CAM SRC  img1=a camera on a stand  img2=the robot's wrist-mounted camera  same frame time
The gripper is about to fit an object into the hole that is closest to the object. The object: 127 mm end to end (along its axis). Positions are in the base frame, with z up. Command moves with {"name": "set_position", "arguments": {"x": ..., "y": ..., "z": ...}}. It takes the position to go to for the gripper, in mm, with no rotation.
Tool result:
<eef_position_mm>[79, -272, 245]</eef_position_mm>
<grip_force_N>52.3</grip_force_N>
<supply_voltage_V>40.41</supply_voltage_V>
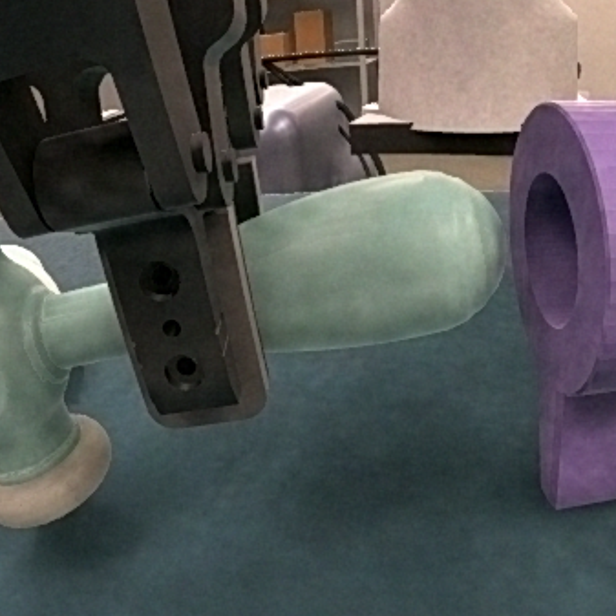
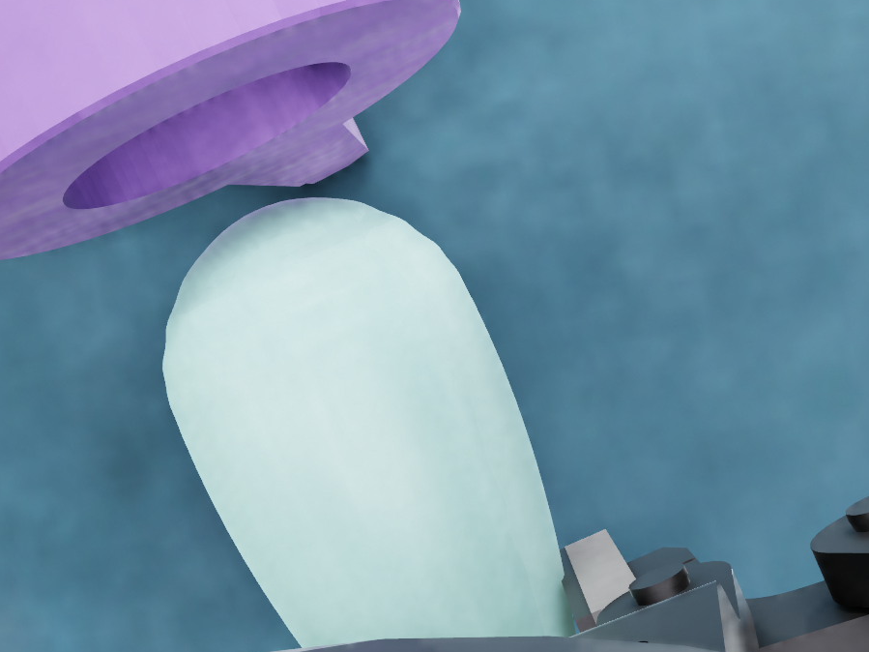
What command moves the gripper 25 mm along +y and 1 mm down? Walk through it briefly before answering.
Now at [79, -272, 245]
Move by [0, 25, -1]
x: 79 + 0 = 79
y: -272 + 25 = -247
z: 245 - 1 = 244
Answer: {"name": "set_position", "arguments": {"x": 79, "y": -247, "z": 244}}
